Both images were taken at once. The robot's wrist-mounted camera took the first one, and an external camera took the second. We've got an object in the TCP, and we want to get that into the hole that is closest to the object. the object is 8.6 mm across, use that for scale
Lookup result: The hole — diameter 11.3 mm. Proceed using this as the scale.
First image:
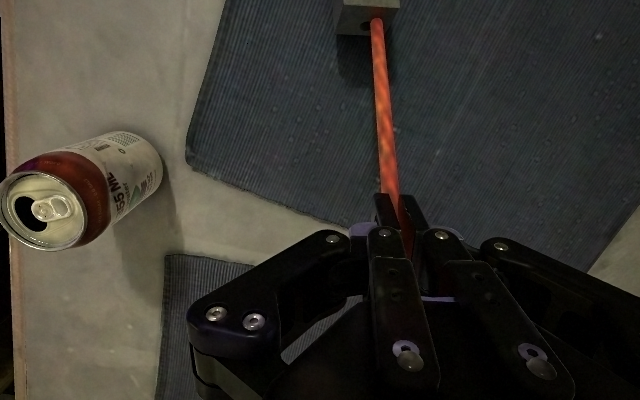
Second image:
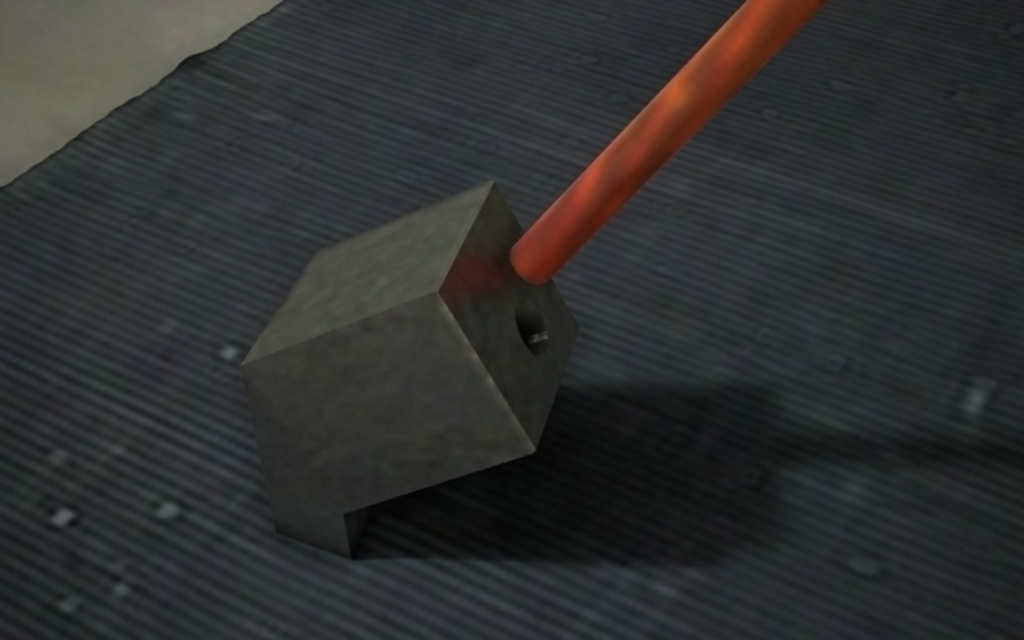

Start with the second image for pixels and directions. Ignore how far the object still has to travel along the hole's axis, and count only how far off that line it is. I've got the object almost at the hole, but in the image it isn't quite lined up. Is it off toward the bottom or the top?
top

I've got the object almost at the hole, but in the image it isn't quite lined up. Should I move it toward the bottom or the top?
bottom

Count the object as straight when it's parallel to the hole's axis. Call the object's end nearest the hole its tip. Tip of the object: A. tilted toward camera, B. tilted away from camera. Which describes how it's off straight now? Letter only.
B

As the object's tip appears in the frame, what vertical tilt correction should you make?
Tip tilted up

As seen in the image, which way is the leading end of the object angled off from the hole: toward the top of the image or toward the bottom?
bottom

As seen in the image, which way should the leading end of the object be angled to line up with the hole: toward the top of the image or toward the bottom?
top
